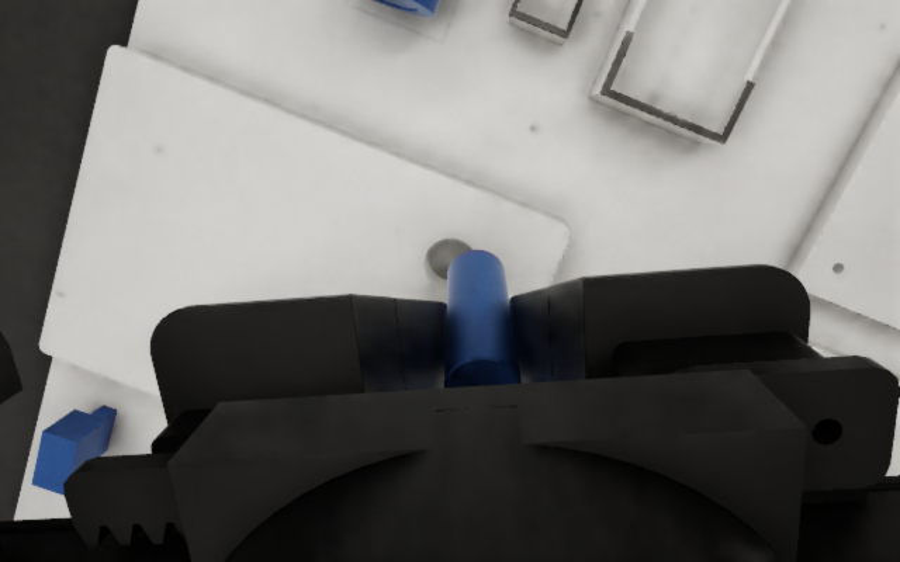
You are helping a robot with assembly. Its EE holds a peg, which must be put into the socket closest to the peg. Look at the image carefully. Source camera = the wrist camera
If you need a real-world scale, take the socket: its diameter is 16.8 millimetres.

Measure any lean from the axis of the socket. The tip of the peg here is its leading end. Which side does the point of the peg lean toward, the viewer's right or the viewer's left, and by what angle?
The viewer's left, 2°
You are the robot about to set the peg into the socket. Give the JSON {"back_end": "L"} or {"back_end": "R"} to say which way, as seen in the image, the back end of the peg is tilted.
{"back_end": "R"}
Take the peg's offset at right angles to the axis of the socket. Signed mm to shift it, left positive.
8.4 mm
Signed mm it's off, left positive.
-8.4 mm
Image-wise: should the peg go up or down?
Down
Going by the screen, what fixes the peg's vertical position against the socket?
Bring it lower
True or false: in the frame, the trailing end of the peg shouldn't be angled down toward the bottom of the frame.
True
